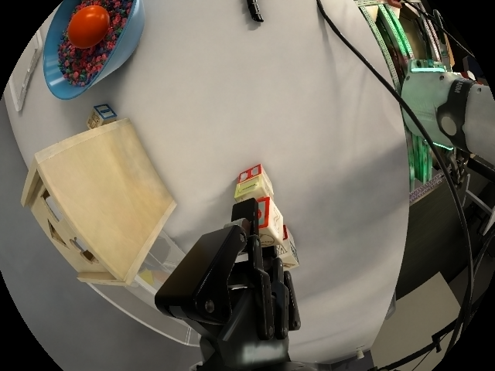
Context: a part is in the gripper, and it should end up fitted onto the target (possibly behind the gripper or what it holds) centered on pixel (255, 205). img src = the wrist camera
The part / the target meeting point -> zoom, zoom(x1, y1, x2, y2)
zoom(200, 170, 300, 270)
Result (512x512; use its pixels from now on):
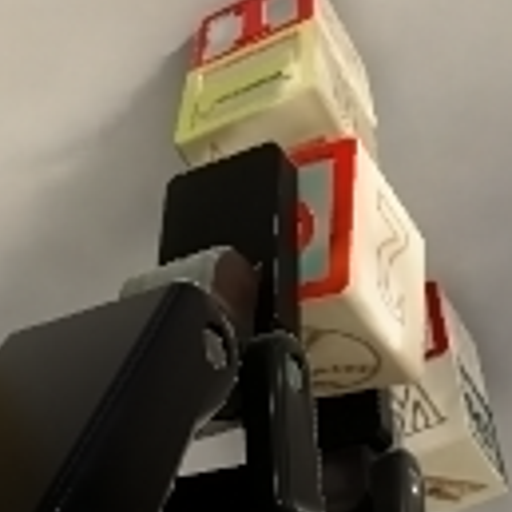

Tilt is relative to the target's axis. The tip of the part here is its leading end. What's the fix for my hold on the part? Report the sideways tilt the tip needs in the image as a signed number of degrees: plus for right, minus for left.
-6°

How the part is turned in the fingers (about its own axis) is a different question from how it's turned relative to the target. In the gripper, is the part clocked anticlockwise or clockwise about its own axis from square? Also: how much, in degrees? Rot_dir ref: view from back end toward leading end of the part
1° clockwise

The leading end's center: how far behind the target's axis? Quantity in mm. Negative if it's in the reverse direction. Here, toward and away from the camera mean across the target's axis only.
0

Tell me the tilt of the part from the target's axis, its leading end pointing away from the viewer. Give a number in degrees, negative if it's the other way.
-17

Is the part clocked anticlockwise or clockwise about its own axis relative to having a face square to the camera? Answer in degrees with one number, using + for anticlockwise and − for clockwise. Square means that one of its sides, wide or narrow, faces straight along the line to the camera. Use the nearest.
29

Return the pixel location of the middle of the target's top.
x=281, y=180

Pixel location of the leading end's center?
x=315, y=207

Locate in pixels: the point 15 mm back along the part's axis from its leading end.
x=309, y=277

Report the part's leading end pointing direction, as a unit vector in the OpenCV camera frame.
[0.12, -0.70, 0.71]

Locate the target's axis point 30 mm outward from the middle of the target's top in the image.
x=281, y=283

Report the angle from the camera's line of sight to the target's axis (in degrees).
34

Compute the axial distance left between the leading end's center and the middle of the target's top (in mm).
9

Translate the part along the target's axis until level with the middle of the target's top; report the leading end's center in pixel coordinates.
x=314, y=178
